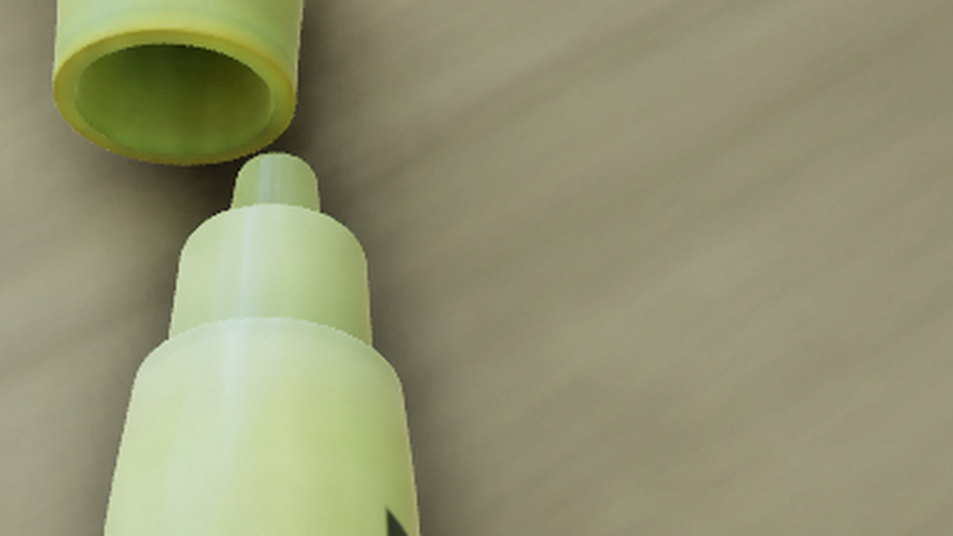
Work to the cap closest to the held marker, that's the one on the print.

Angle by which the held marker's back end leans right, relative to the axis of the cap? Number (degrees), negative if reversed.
-1
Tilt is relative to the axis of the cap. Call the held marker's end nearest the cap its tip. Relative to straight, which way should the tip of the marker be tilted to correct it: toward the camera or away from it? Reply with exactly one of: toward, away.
toward
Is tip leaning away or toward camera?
away
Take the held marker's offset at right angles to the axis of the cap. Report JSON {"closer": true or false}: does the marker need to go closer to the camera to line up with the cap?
{"closer": true}
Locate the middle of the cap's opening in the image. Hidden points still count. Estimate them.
(173,102)
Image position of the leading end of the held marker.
(277,156)
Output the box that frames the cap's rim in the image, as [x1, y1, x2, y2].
[74, 44, 272, 155]
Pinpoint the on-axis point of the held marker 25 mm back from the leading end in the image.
(264,480)
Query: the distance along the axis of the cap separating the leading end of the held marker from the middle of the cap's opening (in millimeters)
1.4 mm
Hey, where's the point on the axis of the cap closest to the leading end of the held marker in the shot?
(172,121)
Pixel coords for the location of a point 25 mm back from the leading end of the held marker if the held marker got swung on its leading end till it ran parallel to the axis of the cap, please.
(265,515)
